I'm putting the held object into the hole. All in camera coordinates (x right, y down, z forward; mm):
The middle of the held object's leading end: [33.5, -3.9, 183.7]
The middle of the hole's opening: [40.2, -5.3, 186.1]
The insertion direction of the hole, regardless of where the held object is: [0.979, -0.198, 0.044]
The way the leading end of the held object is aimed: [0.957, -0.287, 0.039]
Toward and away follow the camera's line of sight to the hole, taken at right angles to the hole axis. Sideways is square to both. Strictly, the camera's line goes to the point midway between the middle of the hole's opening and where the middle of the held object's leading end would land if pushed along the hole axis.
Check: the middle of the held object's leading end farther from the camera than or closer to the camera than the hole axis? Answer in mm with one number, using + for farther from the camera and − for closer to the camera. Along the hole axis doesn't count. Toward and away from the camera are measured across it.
-2.1
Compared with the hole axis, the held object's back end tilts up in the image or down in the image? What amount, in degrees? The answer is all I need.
5 degrees down
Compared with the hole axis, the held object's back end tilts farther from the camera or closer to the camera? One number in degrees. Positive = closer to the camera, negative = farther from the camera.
0
